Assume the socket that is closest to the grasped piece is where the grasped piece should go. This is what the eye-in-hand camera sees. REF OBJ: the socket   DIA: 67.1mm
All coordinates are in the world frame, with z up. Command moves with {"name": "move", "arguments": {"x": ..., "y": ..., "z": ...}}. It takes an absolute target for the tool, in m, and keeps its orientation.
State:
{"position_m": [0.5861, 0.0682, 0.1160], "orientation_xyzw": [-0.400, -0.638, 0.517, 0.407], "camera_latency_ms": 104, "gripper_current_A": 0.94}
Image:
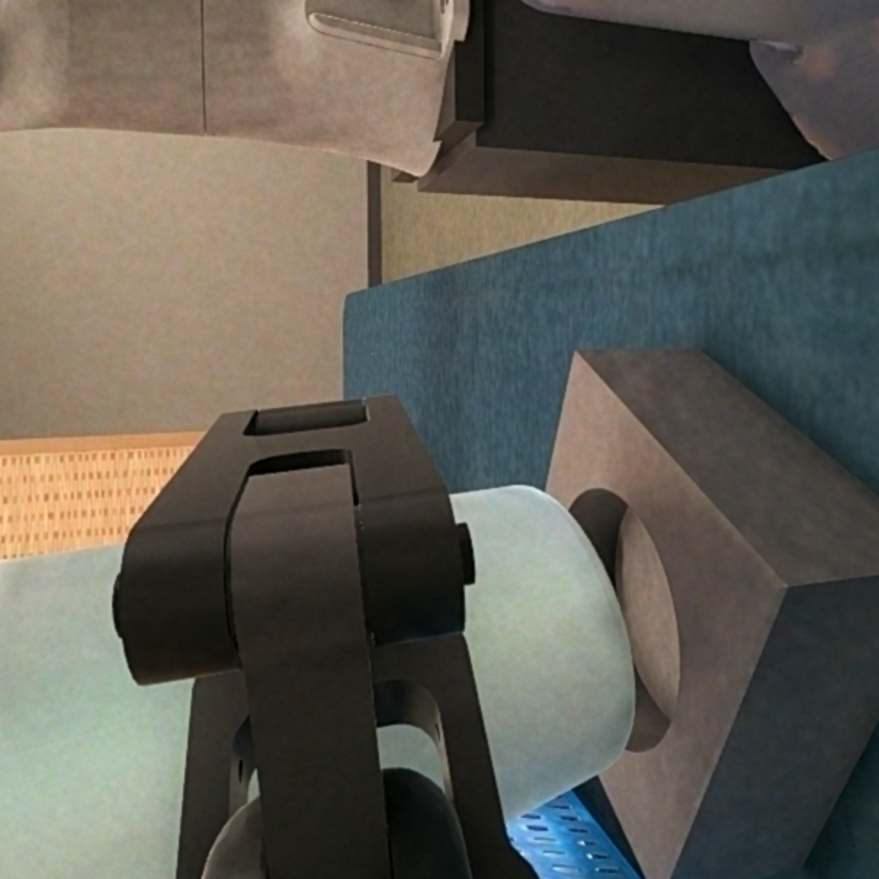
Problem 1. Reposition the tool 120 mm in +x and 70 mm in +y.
{"name": "move", "arguments": {"x": 0.7061, "y": 0.1382, "z": 0.1160}}
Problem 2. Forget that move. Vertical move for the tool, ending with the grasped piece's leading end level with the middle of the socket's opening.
{"name": "move", "arguments": {"x": 0.5861, "y": 0.0682, "z": 0.0911}}
